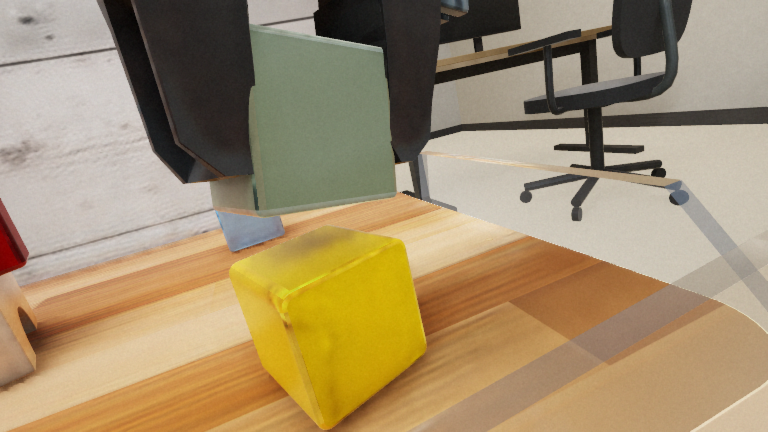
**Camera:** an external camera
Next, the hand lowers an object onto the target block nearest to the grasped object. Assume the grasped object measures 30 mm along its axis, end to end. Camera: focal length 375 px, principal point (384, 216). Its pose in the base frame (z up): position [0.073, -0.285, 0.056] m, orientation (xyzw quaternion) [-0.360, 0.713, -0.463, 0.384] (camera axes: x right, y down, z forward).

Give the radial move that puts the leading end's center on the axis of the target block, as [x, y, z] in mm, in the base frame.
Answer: [-1.1, 1.2, 0.0]

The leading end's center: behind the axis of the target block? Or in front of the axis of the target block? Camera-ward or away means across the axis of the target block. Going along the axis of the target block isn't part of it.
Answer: Behind

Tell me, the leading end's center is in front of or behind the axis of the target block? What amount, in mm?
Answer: Behind, 1 mm

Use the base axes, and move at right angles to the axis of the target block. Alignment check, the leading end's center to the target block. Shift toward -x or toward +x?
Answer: -x

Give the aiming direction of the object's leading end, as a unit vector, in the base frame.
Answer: [-0.08, 0.20, -0.98]

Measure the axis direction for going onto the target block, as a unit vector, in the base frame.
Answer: [0.00, 0.00, -1.00]

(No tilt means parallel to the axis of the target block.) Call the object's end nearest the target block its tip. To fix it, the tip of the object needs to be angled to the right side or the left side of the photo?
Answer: It needs to be angled to the right side.

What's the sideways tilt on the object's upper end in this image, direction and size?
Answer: Right, 10°

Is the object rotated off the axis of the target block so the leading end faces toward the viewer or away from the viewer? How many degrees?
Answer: Toward, 7 deg

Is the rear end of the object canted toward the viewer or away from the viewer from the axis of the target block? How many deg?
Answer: Away, 7 deg
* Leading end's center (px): (302, 206)
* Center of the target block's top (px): (311, 250)
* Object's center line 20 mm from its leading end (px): (293, 109)
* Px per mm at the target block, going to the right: 4.7
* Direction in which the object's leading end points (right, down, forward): [0.07, 0.99, 0.12]
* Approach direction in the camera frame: [0.21, 0.94, 0.28]
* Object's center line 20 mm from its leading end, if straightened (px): (274, 110)
